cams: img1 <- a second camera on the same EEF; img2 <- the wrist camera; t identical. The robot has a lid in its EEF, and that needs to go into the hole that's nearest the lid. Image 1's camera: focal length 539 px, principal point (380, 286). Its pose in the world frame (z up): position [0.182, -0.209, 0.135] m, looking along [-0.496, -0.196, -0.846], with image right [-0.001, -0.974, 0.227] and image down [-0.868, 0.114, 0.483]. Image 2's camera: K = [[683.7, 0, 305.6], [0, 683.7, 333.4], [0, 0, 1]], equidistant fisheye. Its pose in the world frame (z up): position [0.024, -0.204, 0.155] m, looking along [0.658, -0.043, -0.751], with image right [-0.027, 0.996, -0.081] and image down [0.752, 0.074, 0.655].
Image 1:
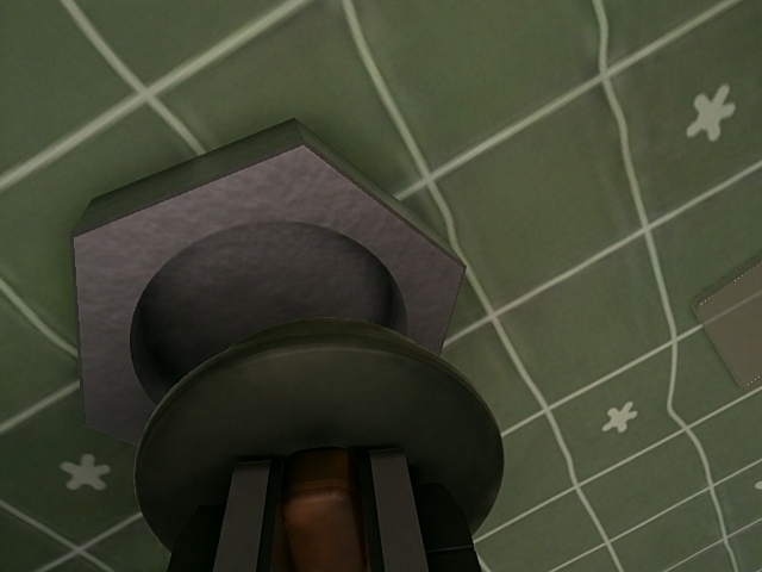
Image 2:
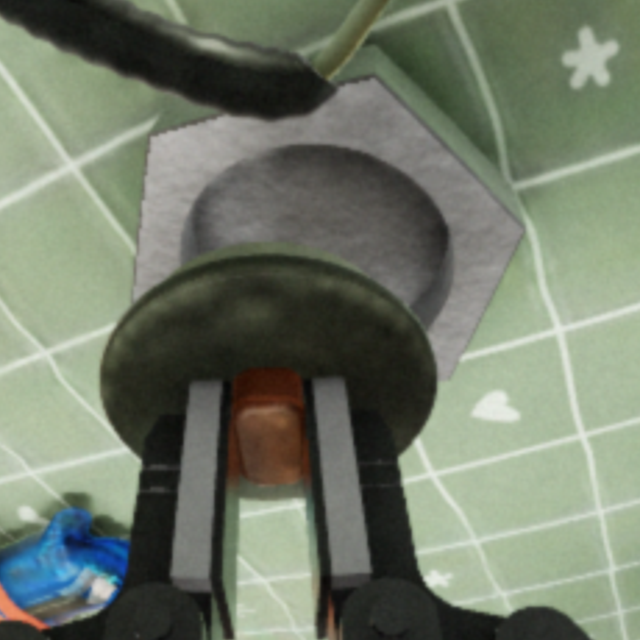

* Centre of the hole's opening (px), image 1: (277, 346)
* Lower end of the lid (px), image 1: (325, 429)
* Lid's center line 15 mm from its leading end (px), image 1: (326, 496)
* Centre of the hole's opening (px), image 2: (315, 270)
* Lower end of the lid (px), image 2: (268, 349)
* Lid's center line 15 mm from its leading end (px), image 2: (268, 409)
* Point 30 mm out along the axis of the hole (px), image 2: (304, 365)
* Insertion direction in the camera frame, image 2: [0.08, -0.65, 0.75]
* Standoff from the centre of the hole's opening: 27.0 mm
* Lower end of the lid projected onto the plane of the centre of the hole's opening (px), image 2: (283, 265)
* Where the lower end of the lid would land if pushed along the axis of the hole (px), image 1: (308, 344)
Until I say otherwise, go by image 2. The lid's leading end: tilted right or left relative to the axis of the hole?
Left
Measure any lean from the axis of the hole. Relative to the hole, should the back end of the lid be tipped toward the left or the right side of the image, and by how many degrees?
Toward the left side, 7.4 degrees
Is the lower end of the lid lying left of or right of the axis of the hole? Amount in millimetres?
7.0 mm left
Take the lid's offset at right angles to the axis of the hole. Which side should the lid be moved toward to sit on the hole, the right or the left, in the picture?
right
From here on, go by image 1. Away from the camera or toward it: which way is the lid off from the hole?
away
